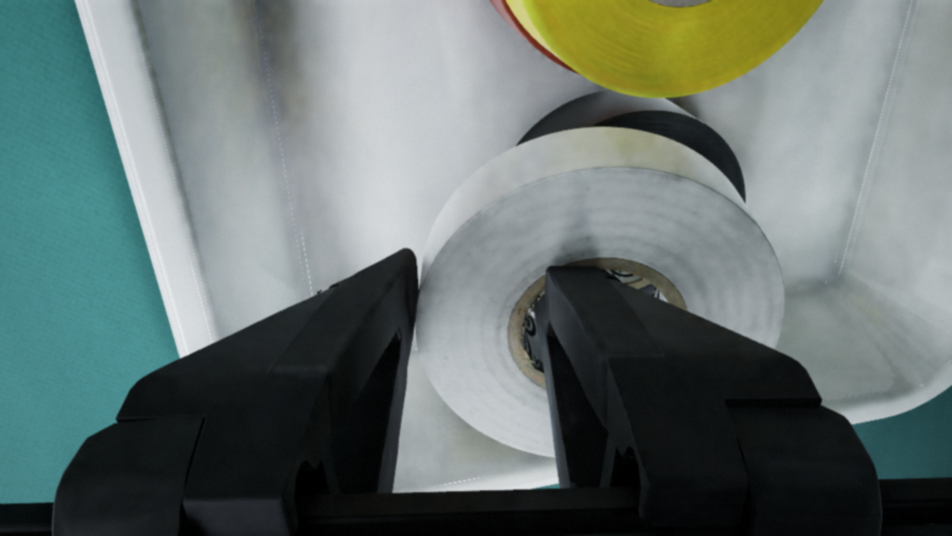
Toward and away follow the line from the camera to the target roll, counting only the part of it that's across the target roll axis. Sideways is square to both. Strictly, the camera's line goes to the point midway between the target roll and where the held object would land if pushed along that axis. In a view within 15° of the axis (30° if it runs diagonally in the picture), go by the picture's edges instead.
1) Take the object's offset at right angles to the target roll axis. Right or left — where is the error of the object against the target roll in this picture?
Left

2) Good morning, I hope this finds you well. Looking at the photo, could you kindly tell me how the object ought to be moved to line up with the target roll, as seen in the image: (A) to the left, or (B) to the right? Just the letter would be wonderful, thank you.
B

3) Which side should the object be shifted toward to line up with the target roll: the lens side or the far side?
the far side

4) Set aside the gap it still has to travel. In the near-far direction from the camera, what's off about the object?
It's too near the camera.

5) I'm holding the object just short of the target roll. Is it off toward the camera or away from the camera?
It's off toward the camera.

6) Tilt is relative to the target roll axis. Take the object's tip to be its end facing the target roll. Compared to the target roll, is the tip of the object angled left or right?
Right.

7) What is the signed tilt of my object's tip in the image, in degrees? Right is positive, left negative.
12°

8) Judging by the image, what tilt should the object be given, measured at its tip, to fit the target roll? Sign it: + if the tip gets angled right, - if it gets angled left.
-12°
